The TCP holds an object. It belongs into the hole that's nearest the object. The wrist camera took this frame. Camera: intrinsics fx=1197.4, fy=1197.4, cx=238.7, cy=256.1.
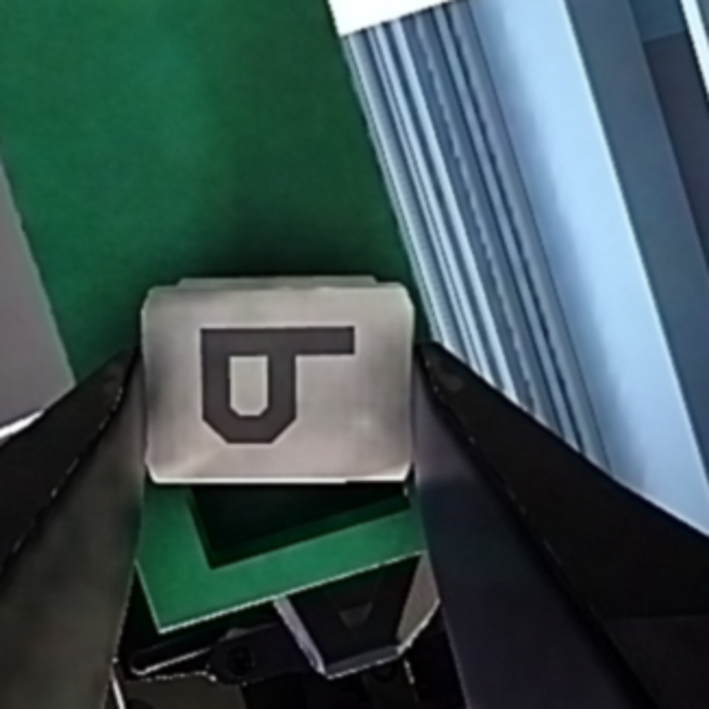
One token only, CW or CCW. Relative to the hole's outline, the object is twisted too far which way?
CW
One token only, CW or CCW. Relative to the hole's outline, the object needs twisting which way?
CCW
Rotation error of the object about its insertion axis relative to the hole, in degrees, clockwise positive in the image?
+16.9
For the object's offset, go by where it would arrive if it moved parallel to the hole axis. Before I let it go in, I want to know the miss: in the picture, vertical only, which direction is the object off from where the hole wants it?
Up
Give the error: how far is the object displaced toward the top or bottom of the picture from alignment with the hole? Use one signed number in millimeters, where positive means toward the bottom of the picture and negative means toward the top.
-10.4 mm
